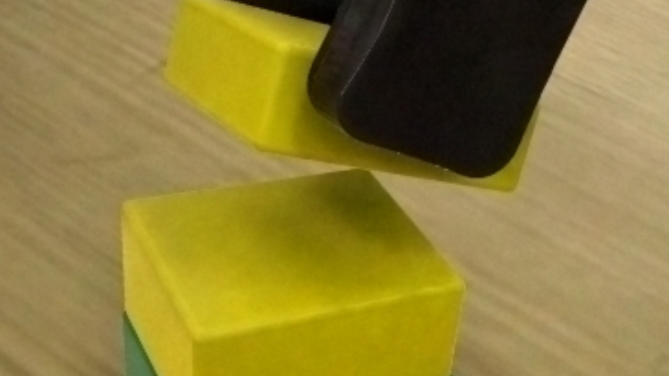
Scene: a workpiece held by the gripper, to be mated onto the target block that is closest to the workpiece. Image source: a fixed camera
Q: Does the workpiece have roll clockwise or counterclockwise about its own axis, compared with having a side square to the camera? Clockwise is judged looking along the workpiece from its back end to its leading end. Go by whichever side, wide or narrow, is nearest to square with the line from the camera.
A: Counterclockwise
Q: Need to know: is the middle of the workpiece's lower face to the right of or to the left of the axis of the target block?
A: Right
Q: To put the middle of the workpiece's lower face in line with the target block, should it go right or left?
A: Left
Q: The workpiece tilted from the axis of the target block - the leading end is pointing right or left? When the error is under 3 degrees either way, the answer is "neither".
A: Left
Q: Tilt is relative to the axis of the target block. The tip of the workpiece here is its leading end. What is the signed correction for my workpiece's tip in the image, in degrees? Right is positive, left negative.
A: 9.8°
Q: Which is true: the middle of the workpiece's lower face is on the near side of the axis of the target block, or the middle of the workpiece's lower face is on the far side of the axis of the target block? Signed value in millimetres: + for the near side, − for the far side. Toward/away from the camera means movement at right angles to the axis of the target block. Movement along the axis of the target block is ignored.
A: -2.4
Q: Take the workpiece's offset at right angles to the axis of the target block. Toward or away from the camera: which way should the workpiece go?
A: Toward the camera
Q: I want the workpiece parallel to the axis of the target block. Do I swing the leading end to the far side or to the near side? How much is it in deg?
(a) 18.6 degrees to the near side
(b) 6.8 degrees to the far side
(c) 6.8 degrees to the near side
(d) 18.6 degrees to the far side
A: d
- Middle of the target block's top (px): [292, 239]
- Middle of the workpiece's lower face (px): [338, 140]
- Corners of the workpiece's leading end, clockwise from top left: [159, 83], [399, 130], [518, 196], [254, 153]
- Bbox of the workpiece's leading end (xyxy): [159, 83, 518, 196]
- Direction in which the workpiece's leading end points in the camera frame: [-0.29, 0.92, 0.26]
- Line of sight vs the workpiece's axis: 80.3 degrees
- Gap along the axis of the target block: 12.2 mm
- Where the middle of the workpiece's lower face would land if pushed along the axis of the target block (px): [330, 230]
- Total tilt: 20.9 degrees
